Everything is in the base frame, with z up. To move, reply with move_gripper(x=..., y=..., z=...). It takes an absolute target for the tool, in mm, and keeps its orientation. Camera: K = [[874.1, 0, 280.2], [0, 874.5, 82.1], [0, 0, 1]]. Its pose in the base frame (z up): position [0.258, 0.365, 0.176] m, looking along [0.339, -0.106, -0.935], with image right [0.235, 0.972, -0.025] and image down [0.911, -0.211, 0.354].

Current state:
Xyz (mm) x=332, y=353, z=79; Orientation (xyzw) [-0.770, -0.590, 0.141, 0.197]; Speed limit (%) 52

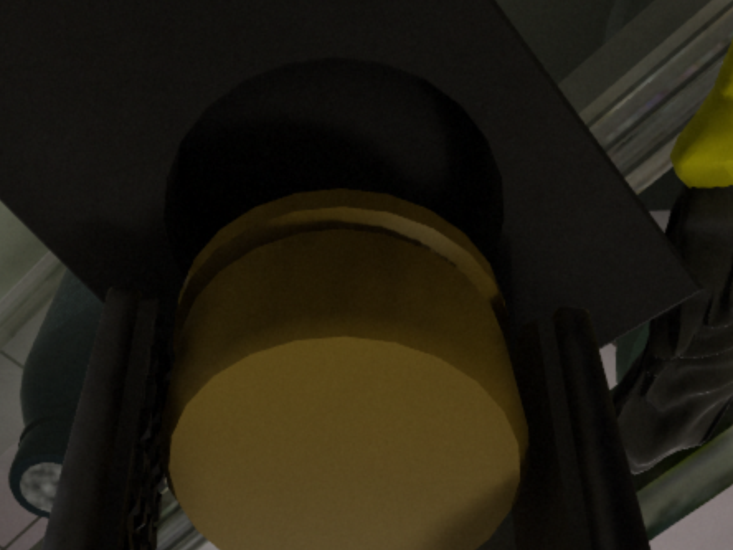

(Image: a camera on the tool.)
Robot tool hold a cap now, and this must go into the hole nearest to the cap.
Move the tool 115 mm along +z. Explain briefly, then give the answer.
Now at x=332, y=353, z=79
Move by x=0, y=0, z=115
x: 332 + 0 = 332
y: 353 + 0 = 353
z: 79 + 115 = 194
Answer: move_gripper(x=332, y=353, z=194)
